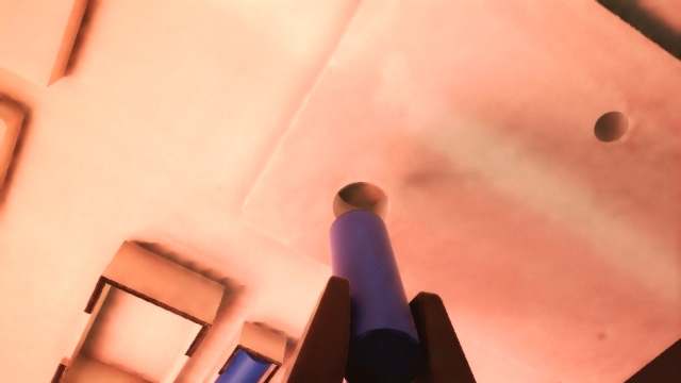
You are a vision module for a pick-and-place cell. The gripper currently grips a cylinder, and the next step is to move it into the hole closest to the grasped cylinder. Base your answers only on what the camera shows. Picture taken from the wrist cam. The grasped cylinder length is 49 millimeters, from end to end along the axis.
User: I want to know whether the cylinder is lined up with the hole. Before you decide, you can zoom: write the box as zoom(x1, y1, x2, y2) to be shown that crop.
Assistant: zoom(200, 23, 560, 383)
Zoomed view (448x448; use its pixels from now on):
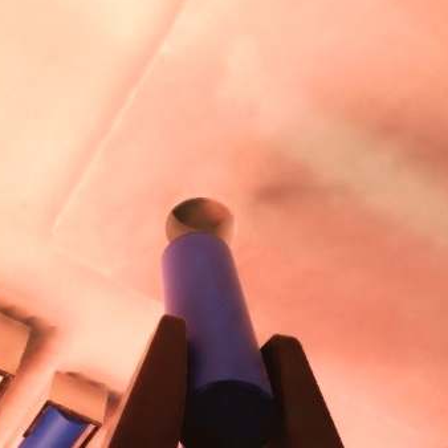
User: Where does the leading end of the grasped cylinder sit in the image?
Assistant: x=196, y=263
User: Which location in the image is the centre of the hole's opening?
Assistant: x=201, y=229
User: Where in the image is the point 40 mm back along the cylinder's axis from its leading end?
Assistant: x=219, y=383
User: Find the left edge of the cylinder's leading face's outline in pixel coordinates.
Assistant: x=160, y=264
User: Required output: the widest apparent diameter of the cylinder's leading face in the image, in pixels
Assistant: 73 px
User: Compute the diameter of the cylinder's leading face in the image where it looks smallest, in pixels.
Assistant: 63 px
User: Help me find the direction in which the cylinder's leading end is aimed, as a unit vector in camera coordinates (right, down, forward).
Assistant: [-0.06, -0.42, 0.91]
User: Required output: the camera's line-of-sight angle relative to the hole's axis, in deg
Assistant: 32°
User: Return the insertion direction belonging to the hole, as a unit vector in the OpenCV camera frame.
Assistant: [0.05, -0.50, 0.87]
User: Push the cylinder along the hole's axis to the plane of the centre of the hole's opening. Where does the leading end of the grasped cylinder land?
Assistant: x=198, y=216
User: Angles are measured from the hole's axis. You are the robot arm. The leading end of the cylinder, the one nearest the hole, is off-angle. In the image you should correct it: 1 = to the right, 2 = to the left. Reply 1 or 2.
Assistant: 1
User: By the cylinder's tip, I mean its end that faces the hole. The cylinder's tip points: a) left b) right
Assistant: a
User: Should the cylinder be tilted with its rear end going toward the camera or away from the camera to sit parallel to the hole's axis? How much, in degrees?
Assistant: Away, 5°
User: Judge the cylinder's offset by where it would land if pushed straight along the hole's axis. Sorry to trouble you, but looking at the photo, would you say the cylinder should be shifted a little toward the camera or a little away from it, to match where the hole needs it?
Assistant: away
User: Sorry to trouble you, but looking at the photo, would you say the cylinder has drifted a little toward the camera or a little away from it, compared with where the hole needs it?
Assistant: toward
